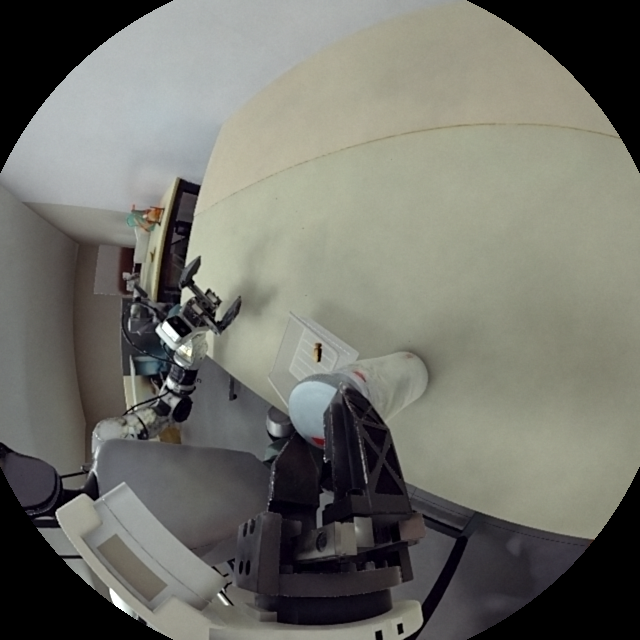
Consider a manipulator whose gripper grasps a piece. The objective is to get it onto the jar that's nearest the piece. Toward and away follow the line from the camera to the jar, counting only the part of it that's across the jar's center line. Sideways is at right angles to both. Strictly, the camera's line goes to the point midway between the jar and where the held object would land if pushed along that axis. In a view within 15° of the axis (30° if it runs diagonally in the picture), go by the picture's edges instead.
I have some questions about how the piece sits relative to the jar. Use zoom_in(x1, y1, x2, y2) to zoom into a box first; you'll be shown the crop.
zoom_in(260, 340, 410, 490)
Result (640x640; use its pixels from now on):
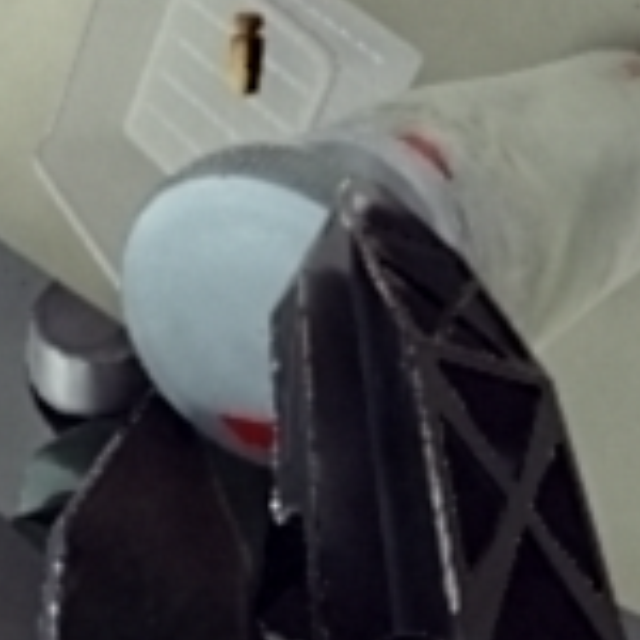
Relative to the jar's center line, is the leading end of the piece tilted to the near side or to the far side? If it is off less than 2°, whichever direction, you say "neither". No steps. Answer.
Far side
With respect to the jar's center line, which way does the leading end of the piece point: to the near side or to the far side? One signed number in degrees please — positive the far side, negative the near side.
5
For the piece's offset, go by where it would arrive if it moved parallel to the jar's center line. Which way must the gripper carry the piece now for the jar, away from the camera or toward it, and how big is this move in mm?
Toward the camera, 2.0 mm.
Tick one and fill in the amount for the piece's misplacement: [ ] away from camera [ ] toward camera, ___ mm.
Away from camera, 2.0 mm
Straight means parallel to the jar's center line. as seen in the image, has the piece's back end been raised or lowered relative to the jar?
it's been lowered.
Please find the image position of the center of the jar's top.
(331, 280)
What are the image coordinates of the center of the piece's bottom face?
(293, 303)
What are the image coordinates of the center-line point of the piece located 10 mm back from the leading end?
(258, 336)
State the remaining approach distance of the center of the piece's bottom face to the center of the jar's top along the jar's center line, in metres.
0.0075 m
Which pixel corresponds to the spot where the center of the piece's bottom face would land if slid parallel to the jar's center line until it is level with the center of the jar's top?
(325, 291)
